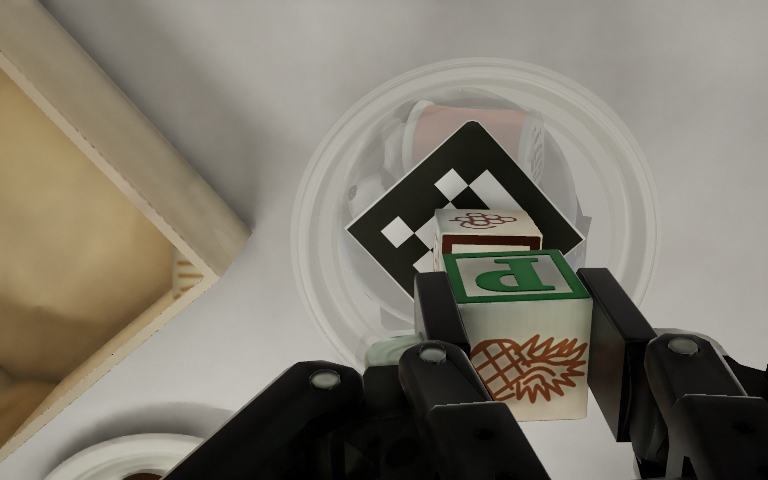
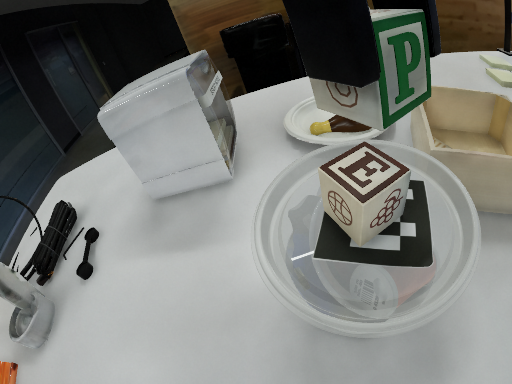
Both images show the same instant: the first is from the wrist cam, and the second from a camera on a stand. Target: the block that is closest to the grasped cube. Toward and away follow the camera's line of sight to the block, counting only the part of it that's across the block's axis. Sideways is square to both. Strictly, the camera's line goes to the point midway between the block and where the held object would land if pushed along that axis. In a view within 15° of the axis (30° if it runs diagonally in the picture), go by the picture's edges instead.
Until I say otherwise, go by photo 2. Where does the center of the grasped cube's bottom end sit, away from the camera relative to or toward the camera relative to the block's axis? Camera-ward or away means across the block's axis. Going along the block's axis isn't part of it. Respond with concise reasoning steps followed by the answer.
Photo 2: leading end at [374, 101], block at [364, 167]
Photo 1: leading end at [498, 305], block at [488, 282]
Let g be the gap along the axis, d the offset away from photo 2's camera, and s the offset to the right in photo 2
s ≈ 4.5 mm
In photo 2 it looks 22.3 mm out along the axis: 0.76 g + 0.64 d - 0.02 s = 22.3
In photo 1 it looks 0.3 mm across the axis (right is positive): -0.93 d - 0.37 s = 0.3
Solving: g = 31.2 mm, d = -2.1 mm
So: toward

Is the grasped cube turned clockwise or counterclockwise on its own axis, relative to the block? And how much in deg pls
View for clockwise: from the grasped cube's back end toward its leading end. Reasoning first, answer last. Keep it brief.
Across its leading end, its midline runs from [344, 93] to [411, 113]
Matched to the block, that would run from [346, 92] to [409, 114]
So it's rolled about 3° counterclockwise
So: counterclockwise, 3°

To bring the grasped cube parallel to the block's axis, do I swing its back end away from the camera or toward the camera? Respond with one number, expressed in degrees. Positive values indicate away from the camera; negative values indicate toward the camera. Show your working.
Leading end at [374, 101]
10 mm back along its center line: [370, 73]
If it were straight, that would be at [373, 73]
The difference has a component of 0.2 px away from the camera
At about 1.01 px/mm, that's 0.2 / 1.01 = 0.2 mm
Its back end leans asin(0.2 / 10) = 1° that way, so its leading end points toward the camera
So: -1

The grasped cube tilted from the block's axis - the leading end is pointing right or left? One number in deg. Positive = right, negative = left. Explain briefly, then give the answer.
Leading end at [374, 101]
10 mm back along its center line: [370, 73]
If it were straight, that would be at [373, 73]
The difference has a component of 2.2 px left
At about 3.05 px/mm, that's 2.2 / 3.05 = 0.7 mm
Its back end leans asin(0.7 / 10) = 4° that way, so its leading end points right
So: 4

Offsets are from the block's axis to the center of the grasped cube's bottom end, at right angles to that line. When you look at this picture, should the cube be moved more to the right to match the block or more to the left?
left
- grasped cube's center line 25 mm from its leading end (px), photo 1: [517, 354]
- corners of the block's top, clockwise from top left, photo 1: [439, 231], [544, 234], [536, 330], [435, 328]
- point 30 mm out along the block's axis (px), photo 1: [503, 321]
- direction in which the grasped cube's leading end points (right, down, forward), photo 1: [-0.02, -0.34, 0.94]
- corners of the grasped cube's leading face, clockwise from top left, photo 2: [316, 108], [368, 81], [432, 97], [383, 133]
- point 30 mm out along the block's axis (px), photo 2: [362, 102]
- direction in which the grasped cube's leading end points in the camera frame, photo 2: [0.34, 0.71, 0.61]
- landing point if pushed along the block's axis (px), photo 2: [374, 171]
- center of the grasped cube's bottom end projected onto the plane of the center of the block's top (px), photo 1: [484, 266]
